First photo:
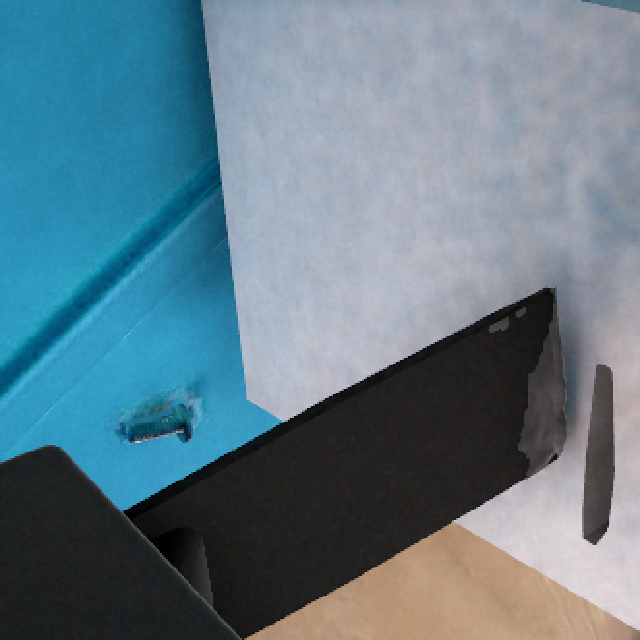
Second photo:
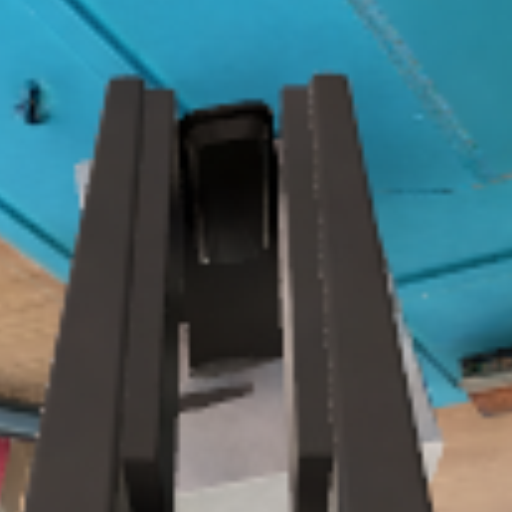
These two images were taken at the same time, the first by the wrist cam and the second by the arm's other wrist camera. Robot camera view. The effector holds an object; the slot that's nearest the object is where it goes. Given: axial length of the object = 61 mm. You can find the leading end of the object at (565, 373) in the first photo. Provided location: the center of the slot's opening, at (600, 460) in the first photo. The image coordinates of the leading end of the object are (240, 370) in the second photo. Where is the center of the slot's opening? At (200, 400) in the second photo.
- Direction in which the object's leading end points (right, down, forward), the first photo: [0.76, -0.41, 0.51]
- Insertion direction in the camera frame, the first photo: [0.75, -0.40, 0.53]
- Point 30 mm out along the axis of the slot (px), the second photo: (193, 299)
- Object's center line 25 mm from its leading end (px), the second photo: (236, 284)
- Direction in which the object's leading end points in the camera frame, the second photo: [0.00, 0.66, 0.75]
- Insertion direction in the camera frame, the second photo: [-0.02, 0.65, 0.76]
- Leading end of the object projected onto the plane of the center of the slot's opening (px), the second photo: (240, 372)
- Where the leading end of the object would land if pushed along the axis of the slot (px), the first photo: (571, 370)
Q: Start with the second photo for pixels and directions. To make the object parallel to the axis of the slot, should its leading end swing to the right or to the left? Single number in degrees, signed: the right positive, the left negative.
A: -1
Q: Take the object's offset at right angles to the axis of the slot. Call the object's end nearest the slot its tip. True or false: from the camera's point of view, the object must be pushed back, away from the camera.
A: False
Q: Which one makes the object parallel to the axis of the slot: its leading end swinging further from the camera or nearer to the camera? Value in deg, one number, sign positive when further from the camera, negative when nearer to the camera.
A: 1
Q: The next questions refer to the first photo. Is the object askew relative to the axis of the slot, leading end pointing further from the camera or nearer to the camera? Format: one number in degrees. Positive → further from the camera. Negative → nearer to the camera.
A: -1
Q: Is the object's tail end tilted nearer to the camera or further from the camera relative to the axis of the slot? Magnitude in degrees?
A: 1 deg further
